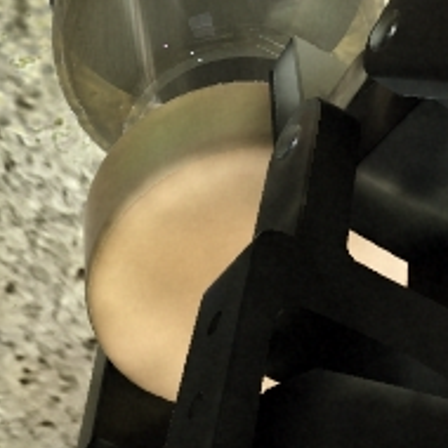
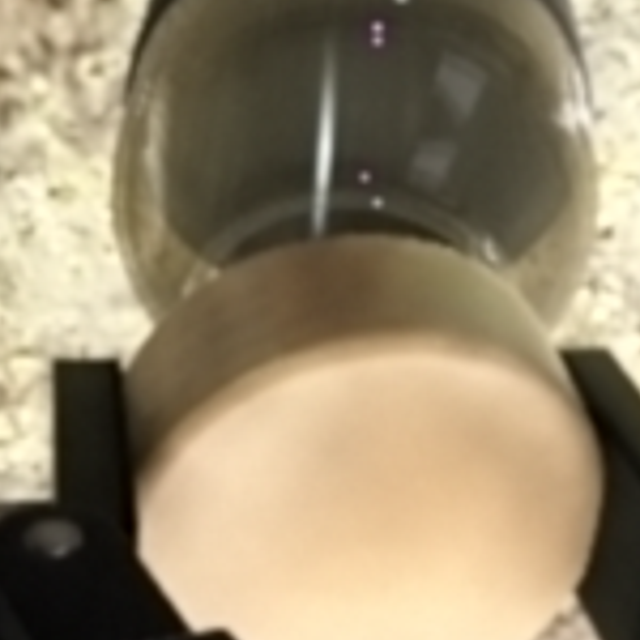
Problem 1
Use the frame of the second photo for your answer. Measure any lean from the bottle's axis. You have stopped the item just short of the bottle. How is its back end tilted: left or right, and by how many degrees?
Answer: Right, 11°
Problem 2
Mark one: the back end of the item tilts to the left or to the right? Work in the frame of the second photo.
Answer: right
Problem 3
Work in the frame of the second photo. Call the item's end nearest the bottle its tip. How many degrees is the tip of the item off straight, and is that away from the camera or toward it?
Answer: 4°, away from the camera
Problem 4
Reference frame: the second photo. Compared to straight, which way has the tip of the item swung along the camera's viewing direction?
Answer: Away from the camera
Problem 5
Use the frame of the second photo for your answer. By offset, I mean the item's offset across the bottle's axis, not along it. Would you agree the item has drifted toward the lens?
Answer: Yes
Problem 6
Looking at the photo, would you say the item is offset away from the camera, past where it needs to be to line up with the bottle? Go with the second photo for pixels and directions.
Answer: No
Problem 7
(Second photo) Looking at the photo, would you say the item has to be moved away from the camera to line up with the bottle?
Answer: Yes
